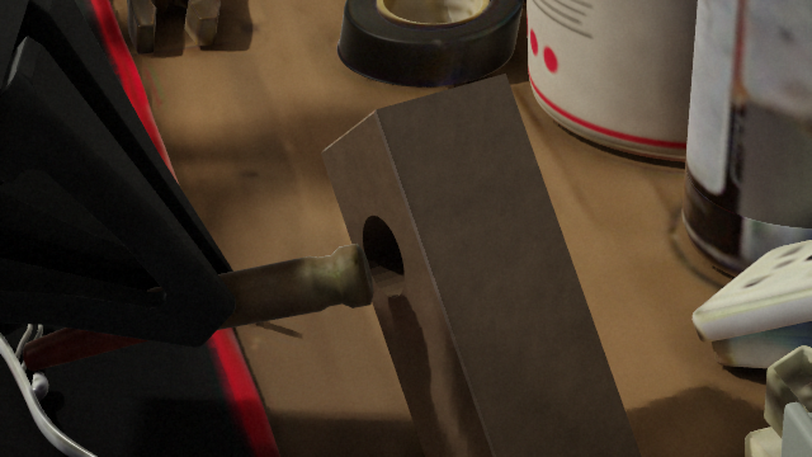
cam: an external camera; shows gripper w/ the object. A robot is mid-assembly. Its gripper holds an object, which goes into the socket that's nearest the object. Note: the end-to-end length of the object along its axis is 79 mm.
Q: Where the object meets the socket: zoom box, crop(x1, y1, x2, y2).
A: crop(150, 120, 480, 450)
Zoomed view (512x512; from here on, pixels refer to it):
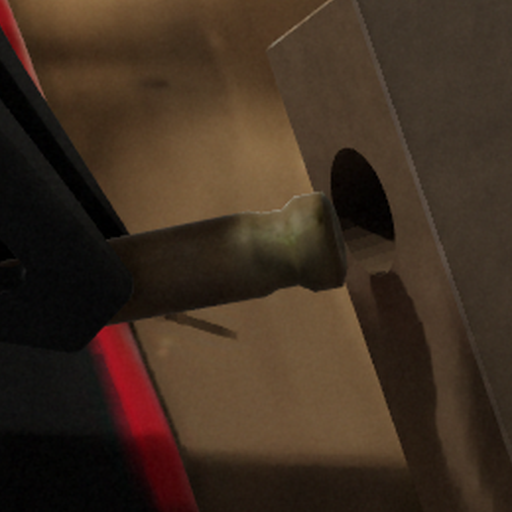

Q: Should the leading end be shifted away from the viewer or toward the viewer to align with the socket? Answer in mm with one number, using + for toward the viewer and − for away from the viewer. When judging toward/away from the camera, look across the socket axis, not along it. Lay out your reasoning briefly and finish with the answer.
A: Leading end at [339, 237], socket at [362, 212]
Gap along the axis ≈ 5.9 mm
Pushed straight in, it lands at [376, 225]
Its miss has a component of 9.6 px toward the viewer
Scale that way ≈ 2.68 px/mm
Offset = 9.6 / 2.68 = 3.6 mm
Answer: -3.6

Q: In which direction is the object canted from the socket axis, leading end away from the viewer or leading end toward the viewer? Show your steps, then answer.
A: If it were straight, the object would be seen about 68° from end-on
It's seen about 95° from end-on
Its back end leans 95 - 68 = 27° away from the viewer, so its leading end points toward the viewer
Answer: Toward

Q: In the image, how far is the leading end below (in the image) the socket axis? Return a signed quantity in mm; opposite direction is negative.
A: +2.5
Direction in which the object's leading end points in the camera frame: [0.97, -0.22, -0.07]
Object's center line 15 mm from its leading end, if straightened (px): [244, 266]
